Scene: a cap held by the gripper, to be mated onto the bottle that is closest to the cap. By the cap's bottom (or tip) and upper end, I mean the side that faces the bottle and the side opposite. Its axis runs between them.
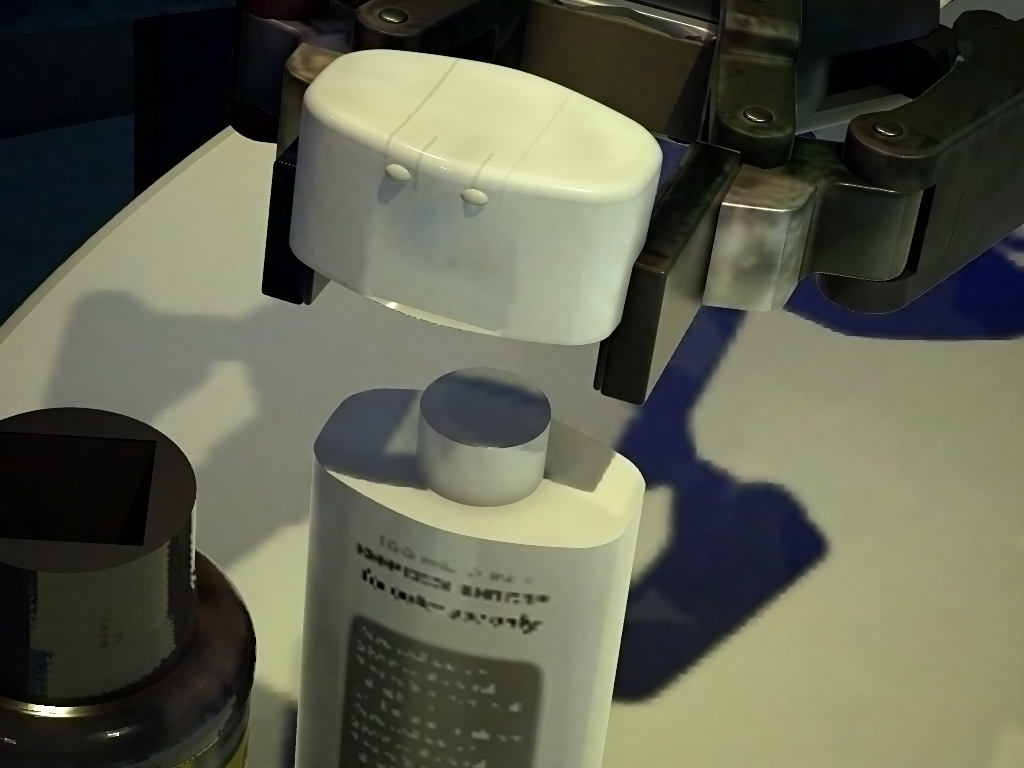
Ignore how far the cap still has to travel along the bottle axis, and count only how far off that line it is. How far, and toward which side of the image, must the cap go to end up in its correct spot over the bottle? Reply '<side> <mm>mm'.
right 5.1mm
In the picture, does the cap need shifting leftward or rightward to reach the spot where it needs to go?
It needs shifting rightward.
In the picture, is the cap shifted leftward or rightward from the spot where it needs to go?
It's shifted leftward.
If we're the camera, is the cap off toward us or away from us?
away from us
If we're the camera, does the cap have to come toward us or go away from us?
toward us
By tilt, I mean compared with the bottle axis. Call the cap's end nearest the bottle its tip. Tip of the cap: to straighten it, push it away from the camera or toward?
Away
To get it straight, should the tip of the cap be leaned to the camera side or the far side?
Lean it 4.5° to the far side.
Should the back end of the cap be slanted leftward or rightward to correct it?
It should be slanted leftward.
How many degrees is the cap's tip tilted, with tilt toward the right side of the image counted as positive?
-2.6°
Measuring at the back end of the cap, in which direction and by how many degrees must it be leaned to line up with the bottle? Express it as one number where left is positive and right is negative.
+2.6°
